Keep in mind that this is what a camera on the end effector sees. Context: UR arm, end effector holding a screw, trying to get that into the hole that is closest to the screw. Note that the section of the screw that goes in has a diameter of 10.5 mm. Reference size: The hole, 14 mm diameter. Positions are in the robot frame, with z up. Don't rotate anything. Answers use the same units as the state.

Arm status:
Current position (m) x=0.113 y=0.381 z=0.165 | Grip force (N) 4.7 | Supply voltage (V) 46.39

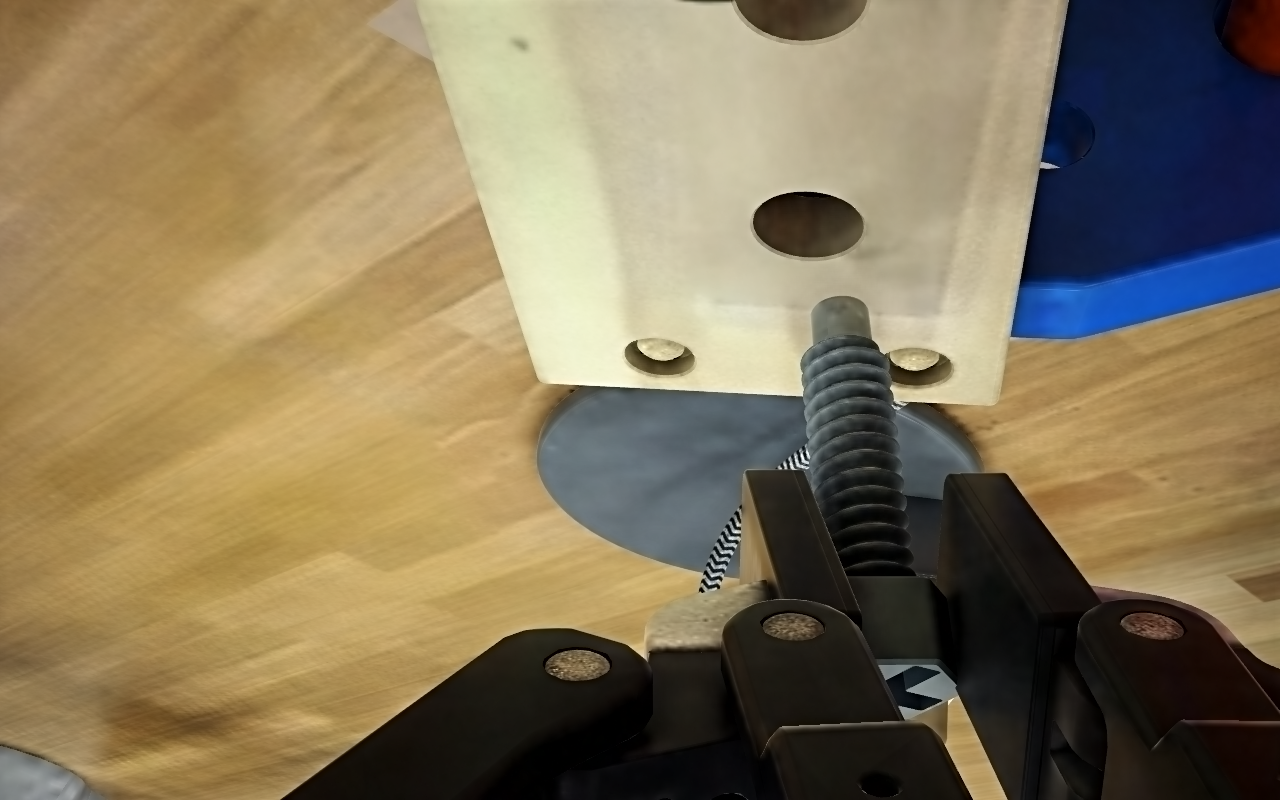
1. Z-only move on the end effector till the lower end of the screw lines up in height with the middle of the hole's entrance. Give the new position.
x=0.113 y=0.381 z=0.157
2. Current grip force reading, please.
4.7 N
